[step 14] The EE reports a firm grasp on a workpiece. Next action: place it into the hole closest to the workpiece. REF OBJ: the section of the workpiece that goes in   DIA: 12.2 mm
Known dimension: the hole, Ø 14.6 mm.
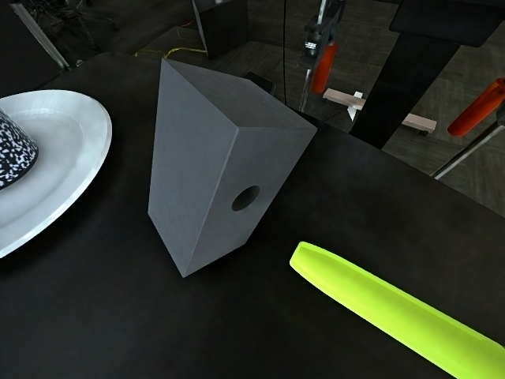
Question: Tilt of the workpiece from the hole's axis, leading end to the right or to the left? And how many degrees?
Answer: Left, 19 degrees
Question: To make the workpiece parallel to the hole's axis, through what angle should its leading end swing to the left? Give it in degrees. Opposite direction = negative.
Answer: -19
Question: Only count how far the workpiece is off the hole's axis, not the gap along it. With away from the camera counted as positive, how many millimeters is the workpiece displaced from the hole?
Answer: -4.4 mm
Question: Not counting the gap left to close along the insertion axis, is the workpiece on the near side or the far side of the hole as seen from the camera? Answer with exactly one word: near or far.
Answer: near
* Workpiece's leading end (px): (294, 252)
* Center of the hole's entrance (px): (246, 198)
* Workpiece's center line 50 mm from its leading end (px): (480, 363)
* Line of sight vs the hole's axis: 66 degrees
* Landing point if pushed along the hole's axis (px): (244, 194)
